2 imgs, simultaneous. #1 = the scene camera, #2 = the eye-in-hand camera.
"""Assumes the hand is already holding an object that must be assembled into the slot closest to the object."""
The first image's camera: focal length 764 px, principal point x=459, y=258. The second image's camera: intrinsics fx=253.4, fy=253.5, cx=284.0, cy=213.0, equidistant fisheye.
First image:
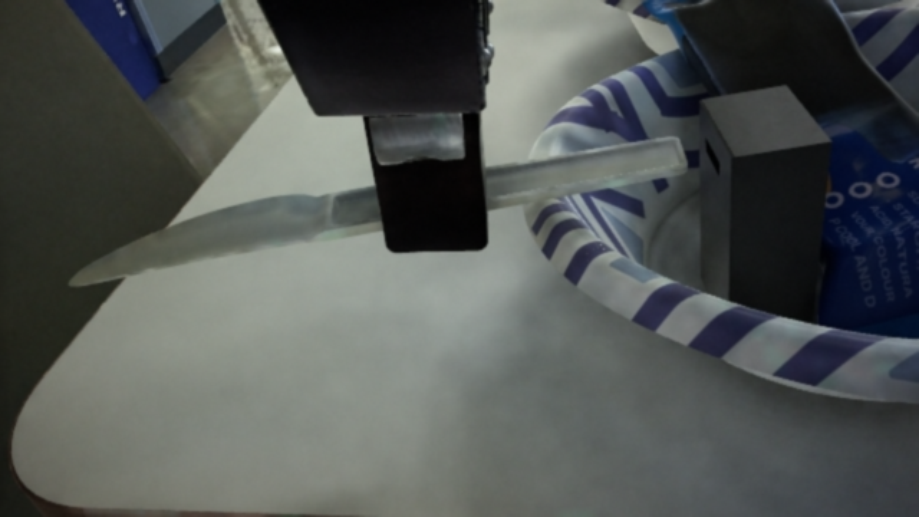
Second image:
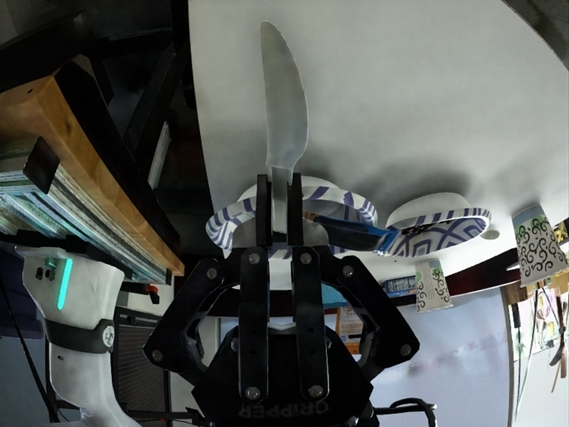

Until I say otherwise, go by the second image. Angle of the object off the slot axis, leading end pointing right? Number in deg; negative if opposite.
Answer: -1
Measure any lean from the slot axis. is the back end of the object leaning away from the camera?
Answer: yes
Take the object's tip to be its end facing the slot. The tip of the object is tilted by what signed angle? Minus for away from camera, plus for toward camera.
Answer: +2°
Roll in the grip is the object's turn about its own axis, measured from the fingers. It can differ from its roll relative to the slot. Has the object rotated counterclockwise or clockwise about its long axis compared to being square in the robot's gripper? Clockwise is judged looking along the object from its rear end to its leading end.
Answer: clockwise
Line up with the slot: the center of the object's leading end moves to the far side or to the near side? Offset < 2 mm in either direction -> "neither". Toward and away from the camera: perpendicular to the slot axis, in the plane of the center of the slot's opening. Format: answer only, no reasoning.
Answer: neither
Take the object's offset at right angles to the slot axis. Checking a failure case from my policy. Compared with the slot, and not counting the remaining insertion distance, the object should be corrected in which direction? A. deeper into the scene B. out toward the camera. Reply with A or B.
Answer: A
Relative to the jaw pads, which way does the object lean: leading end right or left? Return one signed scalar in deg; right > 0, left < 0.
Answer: 1
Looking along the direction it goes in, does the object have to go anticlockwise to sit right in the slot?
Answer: Yes
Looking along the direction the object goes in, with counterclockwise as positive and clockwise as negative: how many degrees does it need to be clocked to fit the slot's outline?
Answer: 12°
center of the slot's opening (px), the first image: x=712, y=156
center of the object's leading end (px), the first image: x=683, y=154
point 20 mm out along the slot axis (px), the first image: x=616, y=172
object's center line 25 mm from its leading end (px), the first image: x=564, y=176
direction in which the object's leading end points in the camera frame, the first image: [0.97, -0.17, -0.15]
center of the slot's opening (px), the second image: x=280, y=232
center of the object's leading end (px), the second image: x=280, y=231
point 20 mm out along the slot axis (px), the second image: x=280, y=221
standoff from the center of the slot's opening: 5.9 mm
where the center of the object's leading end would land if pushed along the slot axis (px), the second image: x=280, y=234
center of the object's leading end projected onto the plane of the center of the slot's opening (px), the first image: x=712, y=149
